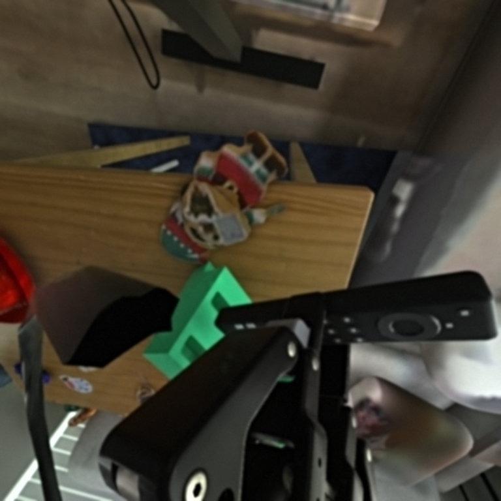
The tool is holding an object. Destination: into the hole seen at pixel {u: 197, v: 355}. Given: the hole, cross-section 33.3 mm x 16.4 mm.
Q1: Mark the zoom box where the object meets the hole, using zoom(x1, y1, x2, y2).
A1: zoom(150, 210, 400, 460)
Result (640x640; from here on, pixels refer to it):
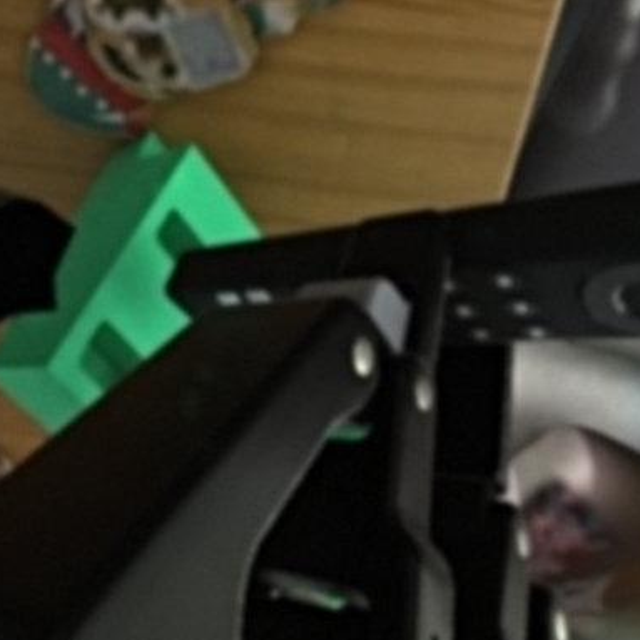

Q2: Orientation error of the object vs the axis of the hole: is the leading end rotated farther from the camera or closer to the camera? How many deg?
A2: farther, 1°

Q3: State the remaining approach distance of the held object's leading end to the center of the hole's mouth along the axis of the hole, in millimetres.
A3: 27 mm

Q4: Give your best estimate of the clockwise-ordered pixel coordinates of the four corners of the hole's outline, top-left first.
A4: [103, 315], [164, 380], [141, 428], [74, 363]

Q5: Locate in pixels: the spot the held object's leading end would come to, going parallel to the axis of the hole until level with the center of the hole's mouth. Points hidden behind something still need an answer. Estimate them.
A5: [138, 305]

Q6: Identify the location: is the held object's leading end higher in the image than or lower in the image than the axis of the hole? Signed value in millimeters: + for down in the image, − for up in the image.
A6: -20

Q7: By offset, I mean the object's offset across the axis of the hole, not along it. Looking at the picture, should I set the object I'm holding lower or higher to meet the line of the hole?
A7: lower

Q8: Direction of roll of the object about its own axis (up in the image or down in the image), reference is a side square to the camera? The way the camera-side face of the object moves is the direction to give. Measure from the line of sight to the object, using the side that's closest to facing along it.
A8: up

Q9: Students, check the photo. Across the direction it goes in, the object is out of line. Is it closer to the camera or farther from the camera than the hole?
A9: Farther

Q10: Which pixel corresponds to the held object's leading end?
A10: [197, 299]

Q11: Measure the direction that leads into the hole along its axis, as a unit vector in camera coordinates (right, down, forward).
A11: [-0.79, 0.25, 0.56]

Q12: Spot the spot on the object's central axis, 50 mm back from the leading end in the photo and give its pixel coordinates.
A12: [337, 287]

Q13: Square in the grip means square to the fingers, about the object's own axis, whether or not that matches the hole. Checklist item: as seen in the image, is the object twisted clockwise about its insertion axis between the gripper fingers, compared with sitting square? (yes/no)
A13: No

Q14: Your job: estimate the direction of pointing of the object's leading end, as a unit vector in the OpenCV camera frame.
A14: [-0.78, 0.25, 0.57]

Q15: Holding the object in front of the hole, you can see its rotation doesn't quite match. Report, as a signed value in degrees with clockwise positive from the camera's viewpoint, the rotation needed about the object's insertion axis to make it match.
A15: +6 degrees
